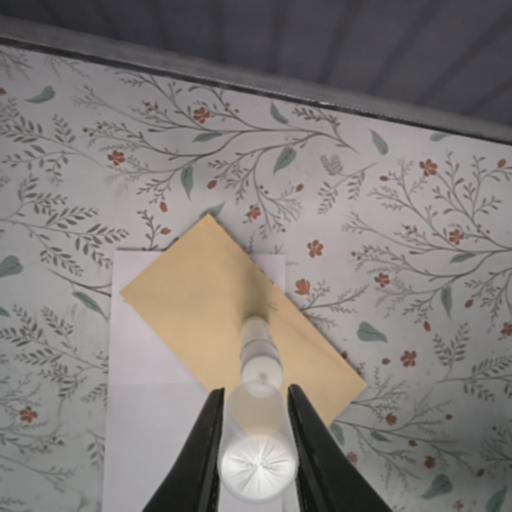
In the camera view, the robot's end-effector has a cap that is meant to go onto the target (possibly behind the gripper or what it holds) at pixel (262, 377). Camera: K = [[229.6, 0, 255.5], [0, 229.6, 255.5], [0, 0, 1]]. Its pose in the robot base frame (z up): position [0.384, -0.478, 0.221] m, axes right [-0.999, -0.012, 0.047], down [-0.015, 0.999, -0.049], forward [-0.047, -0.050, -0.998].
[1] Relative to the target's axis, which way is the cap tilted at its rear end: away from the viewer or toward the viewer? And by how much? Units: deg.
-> Away, 3°

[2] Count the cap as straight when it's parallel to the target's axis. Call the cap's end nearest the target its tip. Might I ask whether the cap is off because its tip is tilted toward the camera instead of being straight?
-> Yes

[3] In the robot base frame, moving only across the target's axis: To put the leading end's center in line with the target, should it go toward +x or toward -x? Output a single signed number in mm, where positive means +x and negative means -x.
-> -5

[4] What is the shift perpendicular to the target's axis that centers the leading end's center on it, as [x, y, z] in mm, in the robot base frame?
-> [-4.9, -1.9, 0.0]

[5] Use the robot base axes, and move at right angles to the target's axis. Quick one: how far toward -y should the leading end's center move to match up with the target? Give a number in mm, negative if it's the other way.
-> 2

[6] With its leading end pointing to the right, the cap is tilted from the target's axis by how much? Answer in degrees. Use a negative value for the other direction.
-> 1

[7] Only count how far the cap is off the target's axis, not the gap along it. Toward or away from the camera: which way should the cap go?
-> Toward the camera

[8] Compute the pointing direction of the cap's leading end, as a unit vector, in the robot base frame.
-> [-0.01, -0.06, -1.00]
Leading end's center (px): (255, 410)
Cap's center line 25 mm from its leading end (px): (258, 465)
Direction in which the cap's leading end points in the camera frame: [-0.04, -0.01, 1.00]
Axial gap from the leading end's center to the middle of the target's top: 24 mm
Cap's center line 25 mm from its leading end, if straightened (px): (258, 460)
